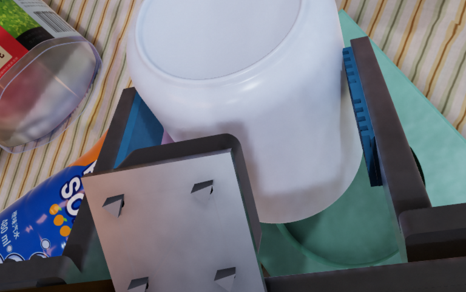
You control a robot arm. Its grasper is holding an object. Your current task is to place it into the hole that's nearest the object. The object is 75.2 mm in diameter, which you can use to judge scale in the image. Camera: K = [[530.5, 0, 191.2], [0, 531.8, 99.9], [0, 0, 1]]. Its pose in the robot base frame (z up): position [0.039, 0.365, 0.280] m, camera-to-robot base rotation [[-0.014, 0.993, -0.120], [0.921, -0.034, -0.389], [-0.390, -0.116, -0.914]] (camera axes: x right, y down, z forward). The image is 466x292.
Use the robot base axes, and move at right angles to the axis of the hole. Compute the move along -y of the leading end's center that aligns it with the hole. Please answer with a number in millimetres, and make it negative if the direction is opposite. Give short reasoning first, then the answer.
Move right ≈ 23.3 mm, along [-0.02, 1.00, 0.00]
Move toward the bottom of the picture ≈ 20.4 mm, along [1.00, 0.02, 0.00]
y: 23.3 × 1.0 + 20.4 × 0.02 = 23.7 mm
=> -23.7
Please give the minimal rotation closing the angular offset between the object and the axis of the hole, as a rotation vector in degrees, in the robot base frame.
[1, 25, 0]
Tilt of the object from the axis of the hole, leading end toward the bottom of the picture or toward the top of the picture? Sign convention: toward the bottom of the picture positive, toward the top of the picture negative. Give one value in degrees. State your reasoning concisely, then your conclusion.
Leading end at (278, 145)
50 mm back along its center line: (252, 87)
If it were straight, that would be at (247, 140)
The difference has a component of 54.1 px toward the top of the picture
At about 2.59 px/mm, that's 54.1 / 2.59 = 20.9 mm
Its rear end leans asin(20.9 / 50) = 25° that way, so its leading end points toward the bottom of the picture
=> 25
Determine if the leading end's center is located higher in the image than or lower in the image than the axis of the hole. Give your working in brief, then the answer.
Leading end at (278, 145), hole at (341, 188)
Gap along the axis ≈ 33.9 mm
Pushed straight in, it lands at (294, 148)
Its miss has a component of 40.2 px toward the top of the picture
Scale that way ≈ 1.97 px/mm
Offset = 40.2 / 1.97 = 20.4 mm
=> higher
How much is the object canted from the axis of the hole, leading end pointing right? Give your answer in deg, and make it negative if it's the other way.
-1
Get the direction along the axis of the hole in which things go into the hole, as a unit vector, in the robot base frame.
[0.00, 0.00, -1.00]
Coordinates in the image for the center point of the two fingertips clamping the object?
(245, 90)
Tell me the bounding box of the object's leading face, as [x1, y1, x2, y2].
[202, 78, 363, 224]
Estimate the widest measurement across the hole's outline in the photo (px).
163 px
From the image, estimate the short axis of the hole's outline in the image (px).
154 px
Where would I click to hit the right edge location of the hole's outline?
(425, 189)
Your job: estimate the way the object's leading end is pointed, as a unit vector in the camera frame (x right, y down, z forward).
[0.34, 0.52, 0.78]
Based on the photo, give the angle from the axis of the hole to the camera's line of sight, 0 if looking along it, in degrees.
8°
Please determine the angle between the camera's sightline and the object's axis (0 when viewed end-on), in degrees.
30°
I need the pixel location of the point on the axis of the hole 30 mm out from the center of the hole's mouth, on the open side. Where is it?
(332, 190)
